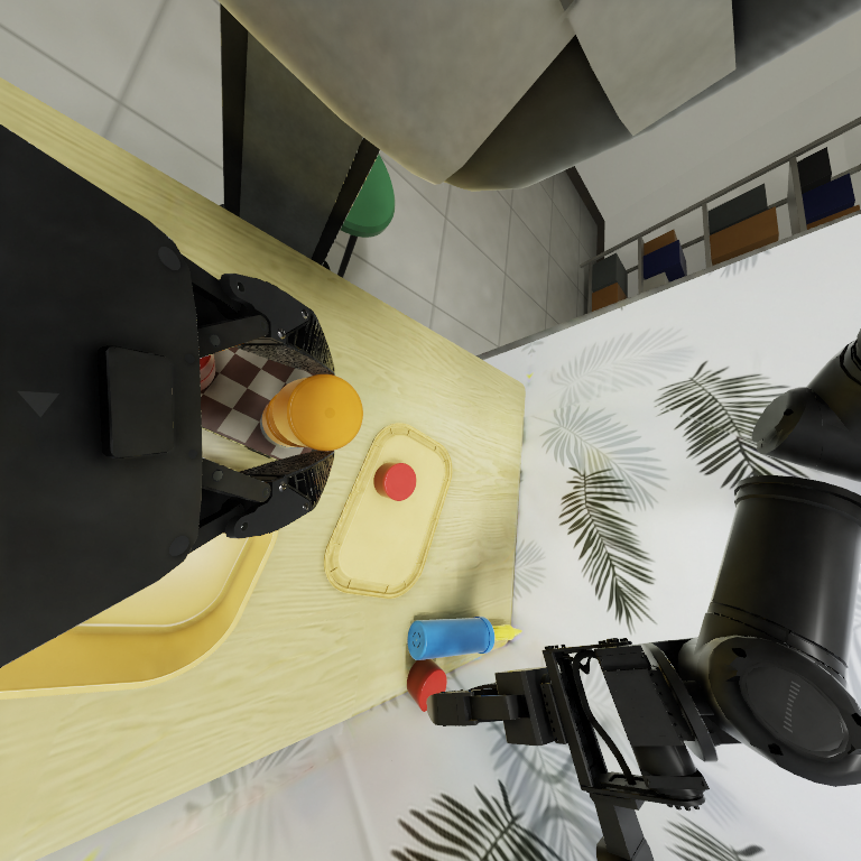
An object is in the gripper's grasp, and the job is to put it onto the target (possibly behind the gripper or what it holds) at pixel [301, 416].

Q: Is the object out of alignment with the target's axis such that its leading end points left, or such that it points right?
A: Left

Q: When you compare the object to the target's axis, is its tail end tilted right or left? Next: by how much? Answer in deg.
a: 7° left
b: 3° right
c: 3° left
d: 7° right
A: d

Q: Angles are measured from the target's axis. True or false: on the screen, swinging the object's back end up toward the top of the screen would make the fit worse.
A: False

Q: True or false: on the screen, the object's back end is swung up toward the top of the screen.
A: False
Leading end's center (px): (310, 412)
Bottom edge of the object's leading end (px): (307, 446)
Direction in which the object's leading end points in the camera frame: [-0.70, -0.06, 0.71]

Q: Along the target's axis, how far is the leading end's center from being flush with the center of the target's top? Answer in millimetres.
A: Can't tell exactly when looking along the axis: probably 18 to 45 mm. A side view would help.
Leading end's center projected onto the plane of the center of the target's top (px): (301, 416)
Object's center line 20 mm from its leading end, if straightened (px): (317, 409)
